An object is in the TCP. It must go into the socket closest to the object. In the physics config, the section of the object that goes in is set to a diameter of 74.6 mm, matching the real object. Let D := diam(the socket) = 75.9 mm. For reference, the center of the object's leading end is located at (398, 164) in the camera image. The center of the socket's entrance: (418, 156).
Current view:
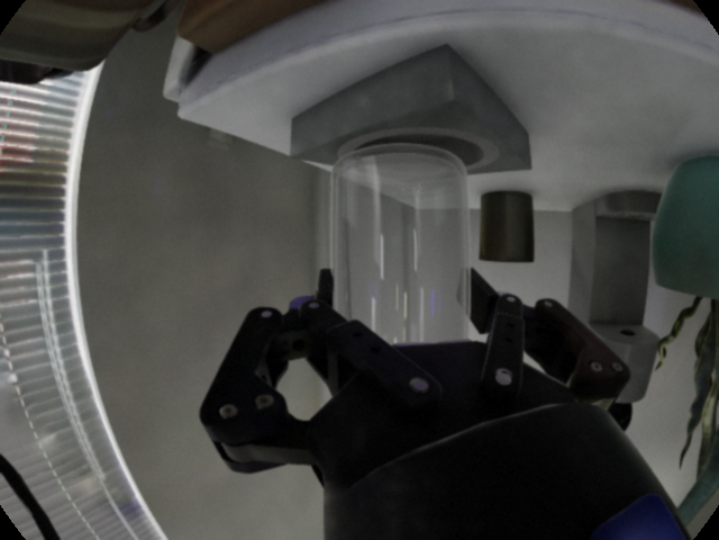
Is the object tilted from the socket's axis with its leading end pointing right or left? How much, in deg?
left, 1°

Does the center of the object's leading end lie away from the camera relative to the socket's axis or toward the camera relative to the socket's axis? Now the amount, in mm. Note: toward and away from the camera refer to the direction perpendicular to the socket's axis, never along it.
Unclear from this view: somewhere between 8.0 mm toward and 2.0 mm away. A closer look or another angle would help.

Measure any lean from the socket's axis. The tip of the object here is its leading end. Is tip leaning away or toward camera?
away

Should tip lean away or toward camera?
toward

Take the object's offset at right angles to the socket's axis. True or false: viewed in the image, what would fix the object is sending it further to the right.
True

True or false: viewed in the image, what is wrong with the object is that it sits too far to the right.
False
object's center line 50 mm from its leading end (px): (400, 254)
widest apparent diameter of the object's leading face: 124 px
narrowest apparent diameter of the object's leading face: 41 px
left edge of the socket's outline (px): (353, 158)
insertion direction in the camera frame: [0.00, -1.00, -0.10]
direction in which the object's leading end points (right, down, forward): [-0.01, -1.00, -0.03]
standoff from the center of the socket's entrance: 6.6 mm
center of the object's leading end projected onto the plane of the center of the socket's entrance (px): (398, 153)
